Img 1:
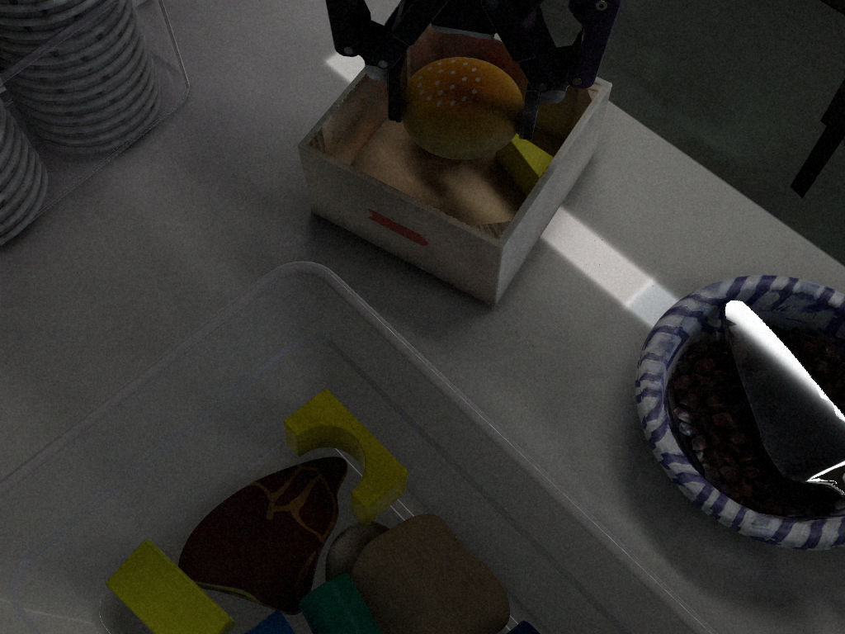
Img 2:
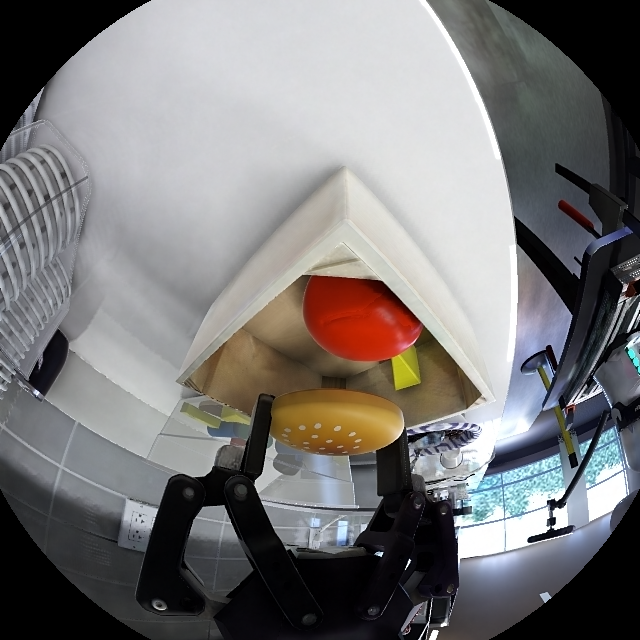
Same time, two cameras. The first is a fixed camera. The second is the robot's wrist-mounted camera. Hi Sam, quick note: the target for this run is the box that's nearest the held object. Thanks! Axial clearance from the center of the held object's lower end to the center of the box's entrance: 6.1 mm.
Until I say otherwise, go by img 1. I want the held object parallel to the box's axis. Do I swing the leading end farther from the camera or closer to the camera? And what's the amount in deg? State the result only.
Farther, 1°
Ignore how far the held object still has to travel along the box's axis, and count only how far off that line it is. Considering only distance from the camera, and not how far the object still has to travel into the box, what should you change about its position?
Move it farther from the camera
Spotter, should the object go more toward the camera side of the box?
No
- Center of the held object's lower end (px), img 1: (461, 113)
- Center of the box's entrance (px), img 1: (457, 114)
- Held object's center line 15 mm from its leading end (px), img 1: (462, 94)
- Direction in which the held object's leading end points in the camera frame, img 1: [0.00, 0.49, 0.87]
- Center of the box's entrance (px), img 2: (333, 402)
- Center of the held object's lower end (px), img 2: (334, 417)
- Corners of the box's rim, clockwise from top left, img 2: (181, 382), (342, 241), (487, 401), (330, 444)
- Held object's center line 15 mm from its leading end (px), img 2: (332, 445)
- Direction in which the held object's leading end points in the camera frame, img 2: [0.08, -0.72, 0.69]
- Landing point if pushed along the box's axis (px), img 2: (335, 406)
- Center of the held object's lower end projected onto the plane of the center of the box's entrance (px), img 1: (461, 120)
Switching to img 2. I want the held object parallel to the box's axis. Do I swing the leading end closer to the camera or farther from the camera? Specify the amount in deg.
Closer, 1°
